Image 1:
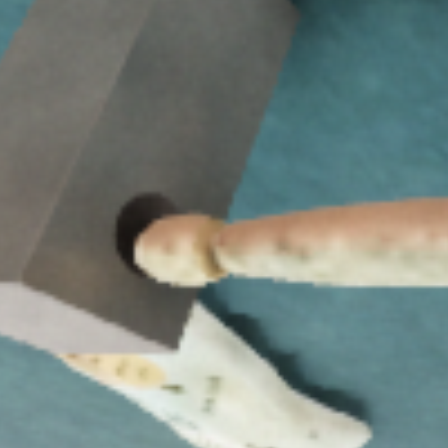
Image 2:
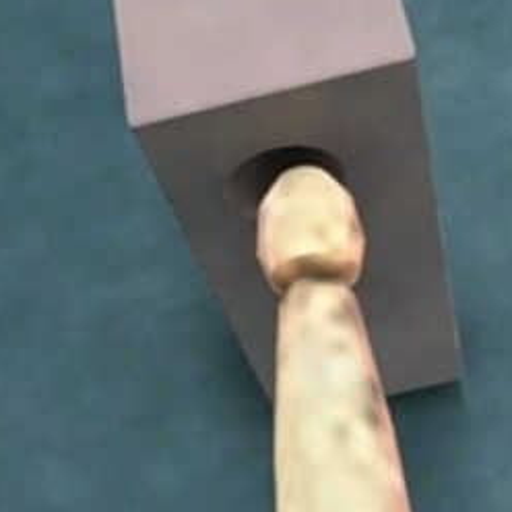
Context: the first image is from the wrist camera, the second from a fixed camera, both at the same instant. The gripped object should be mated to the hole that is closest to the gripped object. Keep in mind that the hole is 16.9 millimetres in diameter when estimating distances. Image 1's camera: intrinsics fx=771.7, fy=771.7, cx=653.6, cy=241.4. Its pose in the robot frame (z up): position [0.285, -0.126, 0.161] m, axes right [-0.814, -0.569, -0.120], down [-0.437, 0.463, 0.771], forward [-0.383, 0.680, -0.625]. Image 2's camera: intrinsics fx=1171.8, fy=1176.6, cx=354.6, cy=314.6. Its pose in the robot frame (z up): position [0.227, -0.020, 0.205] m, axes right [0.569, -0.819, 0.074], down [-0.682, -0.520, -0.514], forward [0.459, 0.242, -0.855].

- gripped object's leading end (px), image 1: (140, 251)
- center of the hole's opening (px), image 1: (152, 235)
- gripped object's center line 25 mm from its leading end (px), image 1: (259, 247)
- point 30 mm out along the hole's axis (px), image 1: (283, 231)
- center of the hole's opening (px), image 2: (285, 185)
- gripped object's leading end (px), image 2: (301, 171)
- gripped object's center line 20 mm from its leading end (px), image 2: (317, 304)
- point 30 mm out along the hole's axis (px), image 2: (323, 377)
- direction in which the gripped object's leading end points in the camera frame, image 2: [-0.12, -0.88, 0.45]
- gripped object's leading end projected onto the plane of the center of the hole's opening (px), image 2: (299, 159)
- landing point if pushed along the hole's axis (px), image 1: (131, 251)
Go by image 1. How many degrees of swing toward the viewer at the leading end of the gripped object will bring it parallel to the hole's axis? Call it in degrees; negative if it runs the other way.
-5
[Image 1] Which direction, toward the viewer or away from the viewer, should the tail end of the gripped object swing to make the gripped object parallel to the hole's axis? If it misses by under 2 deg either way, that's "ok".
toward
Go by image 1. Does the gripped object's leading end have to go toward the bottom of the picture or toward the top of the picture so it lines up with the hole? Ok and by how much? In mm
3.0 mm up
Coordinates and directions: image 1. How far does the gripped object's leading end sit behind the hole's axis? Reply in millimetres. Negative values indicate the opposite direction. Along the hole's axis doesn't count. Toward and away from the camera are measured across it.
-4.9
